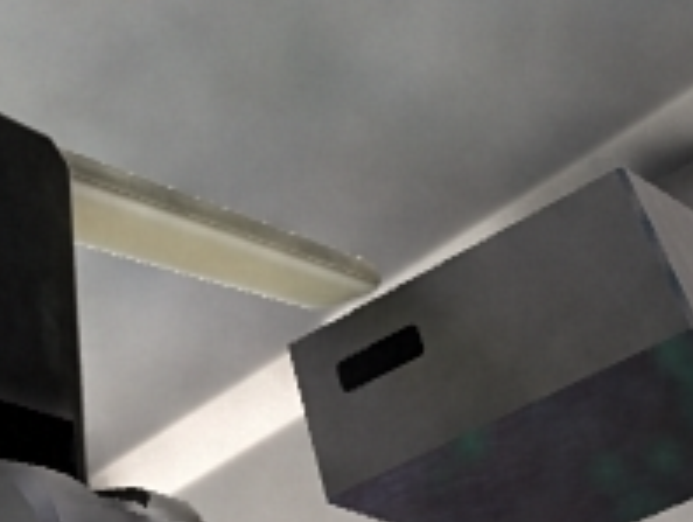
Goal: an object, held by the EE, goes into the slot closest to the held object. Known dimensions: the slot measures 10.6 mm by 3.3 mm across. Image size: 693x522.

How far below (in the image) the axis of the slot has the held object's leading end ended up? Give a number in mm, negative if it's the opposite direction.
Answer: -5.2
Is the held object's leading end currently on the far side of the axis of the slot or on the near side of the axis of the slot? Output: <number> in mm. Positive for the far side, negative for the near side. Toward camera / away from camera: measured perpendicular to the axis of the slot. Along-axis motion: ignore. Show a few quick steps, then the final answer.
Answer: Leading end at (351, 289), slot at (379, 358)
Gap along the axis ≈ 0.7 mm
Pushed straight in, it lands at (355, 291)
Its miss has a component of 43.2 px to the far side
Scale that way ≈ 8.15 px/mm
Offset = 43.2 / 8.15 = 5.3 mm
=> 5.3
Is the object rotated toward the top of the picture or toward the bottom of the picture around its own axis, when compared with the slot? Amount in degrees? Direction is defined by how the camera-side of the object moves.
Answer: down, 6°
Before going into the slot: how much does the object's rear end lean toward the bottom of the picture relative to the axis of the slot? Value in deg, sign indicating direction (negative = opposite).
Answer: 4
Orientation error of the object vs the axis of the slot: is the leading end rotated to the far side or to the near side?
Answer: far side
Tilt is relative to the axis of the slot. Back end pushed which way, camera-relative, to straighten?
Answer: Away from the camera.
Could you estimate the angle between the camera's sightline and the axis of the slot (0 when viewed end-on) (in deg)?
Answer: 37°
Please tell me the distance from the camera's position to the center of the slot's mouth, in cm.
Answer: 16.3 cm
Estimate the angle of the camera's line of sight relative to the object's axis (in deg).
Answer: 31°
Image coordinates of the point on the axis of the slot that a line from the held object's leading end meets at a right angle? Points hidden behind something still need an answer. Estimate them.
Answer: (375, 356)
